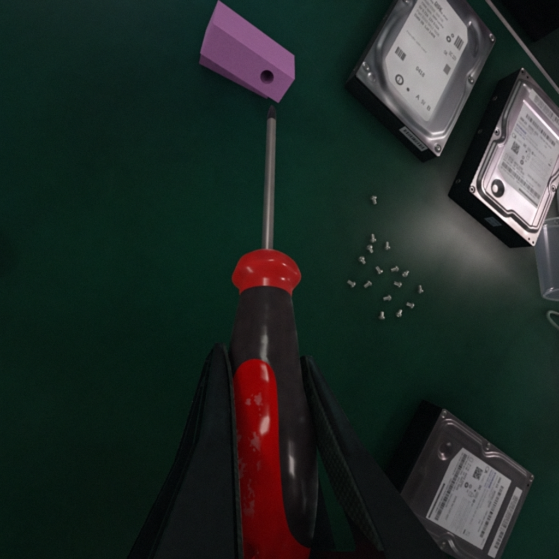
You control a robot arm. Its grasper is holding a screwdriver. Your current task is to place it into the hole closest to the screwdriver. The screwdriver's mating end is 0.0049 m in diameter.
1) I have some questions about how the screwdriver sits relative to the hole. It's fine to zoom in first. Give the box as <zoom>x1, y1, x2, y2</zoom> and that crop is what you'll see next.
<zoom>230, 40, 330, 140</zoom>
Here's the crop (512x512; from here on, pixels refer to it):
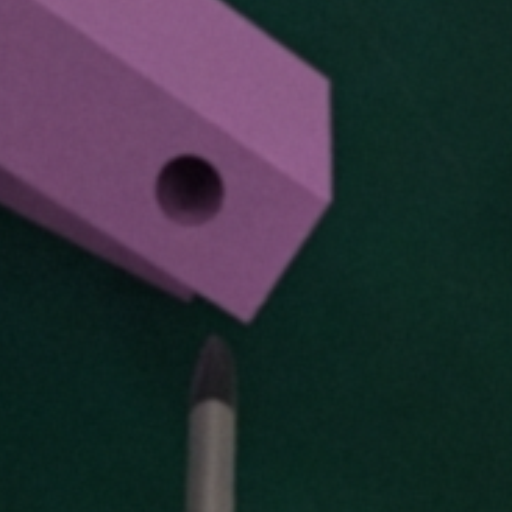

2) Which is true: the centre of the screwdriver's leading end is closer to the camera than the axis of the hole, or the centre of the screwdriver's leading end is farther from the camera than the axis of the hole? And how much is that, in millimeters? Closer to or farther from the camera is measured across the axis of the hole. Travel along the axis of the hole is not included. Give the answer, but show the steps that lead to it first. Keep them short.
Leading end at x=215, y=339, hole at x=189, y=191
Gap along the axis ≈ 28.6 mm
Pushed straight in, it lands at x=221, y=195
Its miss has a component of 1.4 px farther from the camera
Scale that way ≈ 8.67 px/mm
Offset = 1.4 / 8.67 = 0.2 mm
Answer: 0.2 mm farther

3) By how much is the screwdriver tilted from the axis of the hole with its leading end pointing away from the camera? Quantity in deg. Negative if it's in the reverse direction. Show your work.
If it were straight, the screwdriver would be seen about 32° from end-on
It's seen about 33° from end-on
Its back end leans 33 - 32 = 1° farther from the camera, so its leading end points closer to the camera
Answer: -1

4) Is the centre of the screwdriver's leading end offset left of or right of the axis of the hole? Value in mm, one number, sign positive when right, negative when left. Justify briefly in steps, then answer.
Leading end at x=215, y=339, hole at x=189, y=191
Gap along the axis ≈ 28.6 mm
Pushed straight in, it lands at x=221, y=195
Its miss has a component of 31.7 px right
Scale that way ≈ 8.43 px/mm
Offset = 31.7 / 8.43 = 3.8 mm
Answer: 3.8

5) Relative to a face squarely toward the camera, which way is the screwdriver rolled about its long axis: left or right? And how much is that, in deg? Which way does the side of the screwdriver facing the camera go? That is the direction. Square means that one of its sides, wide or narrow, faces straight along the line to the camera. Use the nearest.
30° right

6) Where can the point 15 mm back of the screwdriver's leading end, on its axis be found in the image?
x=211, y=426

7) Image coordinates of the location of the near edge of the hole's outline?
x=191, y=154

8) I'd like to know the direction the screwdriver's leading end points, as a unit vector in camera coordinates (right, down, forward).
[0.02, -0.87, 0.50]

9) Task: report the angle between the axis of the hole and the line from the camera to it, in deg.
28

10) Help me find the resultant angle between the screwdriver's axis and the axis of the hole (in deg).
1
